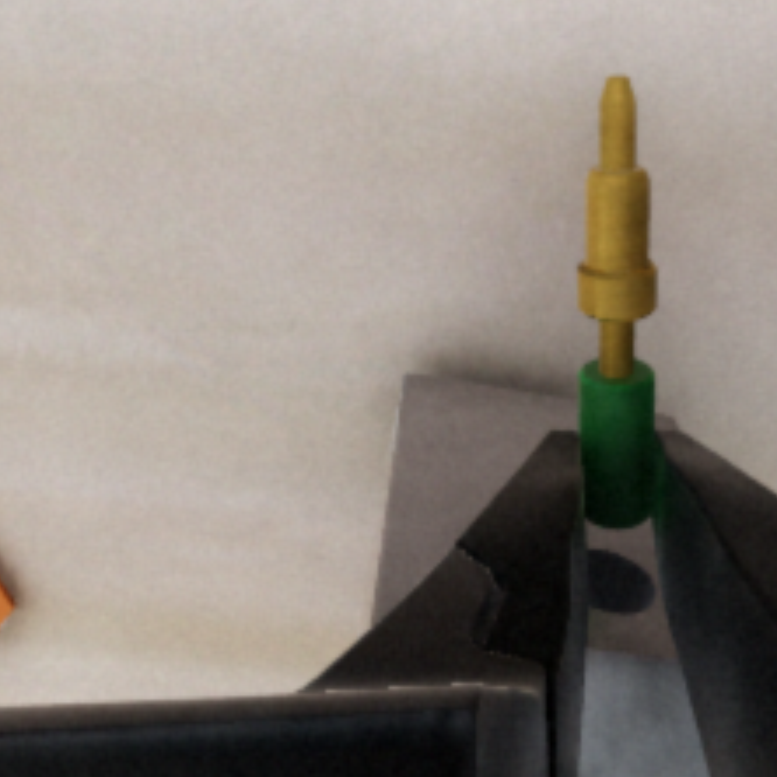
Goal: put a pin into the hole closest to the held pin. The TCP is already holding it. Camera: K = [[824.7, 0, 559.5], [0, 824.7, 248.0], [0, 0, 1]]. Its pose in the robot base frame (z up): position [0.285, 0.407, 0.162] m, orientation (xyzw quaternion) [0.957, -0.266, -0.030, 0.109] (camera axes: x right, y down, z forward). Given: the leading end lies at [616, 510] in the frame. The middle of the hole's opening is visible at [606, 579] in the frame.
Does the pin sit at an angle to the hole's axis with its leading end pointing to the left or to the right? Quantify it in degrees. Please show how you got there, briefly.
Leading end at [616, 510]
50 mm back along its center line: [617, 128]
If it were straight, that would be at [719, 137]
The difference has a component of 97.4 px to the left
At about 8.63 px/mm, that's 97.4 / 8.63 = 11.3 mm
Its rear end leans asin(11.3 / 50) = 13° that way, so its leading end points to the right
So: 13 degrees right

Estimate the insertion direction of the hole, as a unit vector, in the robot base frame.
[-0.70, -0.72, 0.00]

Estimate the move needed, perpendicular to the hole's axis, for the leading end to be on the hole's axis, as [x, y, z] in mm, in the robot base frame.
[1.3, -1.2, -2.2]

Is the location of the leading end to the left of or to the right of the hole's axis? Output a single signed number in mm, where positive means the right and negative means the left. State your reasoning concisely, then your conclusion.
Leading end at [616, 510], hole at [606, 579]
Gap along the axis ≈ 11.7 mm
Pushed straight in, it lands at [595, 586]
Its miss has a component of 9.4 px to the left
Scale that way ≈ 7.47 px/mm
Offset = 9.4 / 7.47 = 1.3 mm
So: -1.3

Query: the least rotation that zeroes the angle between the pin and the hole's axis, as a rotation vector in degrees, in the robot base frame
[-2, 2, -14]

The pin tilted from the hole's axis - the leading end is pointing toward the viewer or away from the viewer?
Away

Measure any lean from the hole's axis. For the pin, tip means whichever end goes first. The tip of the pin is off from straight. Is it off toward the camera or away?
away
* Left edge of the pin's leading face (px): [580, 505]
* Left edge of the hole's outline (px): [558, 562]
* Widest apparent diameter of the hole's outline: 103 px
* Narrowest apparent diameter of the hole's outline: 59 px
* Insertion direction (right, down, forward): [-0.23, 0.95, 0.22]
